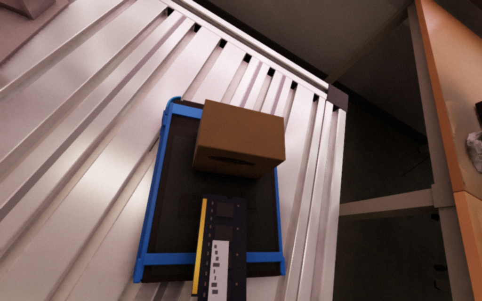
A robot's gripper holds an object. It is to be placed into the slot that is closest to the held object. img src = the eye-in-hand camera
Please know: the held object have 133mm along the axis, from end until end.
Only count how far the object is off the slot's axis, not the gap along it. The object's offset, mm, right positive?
-3.0 mm

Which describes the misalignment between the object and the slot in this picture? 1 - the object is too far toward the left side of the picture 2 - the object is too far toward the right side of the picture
1

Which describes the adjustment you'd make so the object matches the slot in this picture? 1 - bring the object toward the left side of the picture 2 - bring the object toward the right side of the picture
2

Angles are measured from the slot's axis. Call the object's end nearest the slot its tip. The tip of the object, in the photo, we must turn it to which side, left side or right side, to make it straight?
right

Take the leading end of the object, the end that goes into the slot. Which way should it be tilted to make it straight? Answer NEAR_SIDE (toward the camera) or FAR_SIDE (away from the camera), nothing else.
NEAR_SIDE

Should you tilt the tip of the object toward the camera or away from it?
toward

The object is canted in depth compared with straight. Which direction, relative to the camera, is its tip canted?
Away from the camera
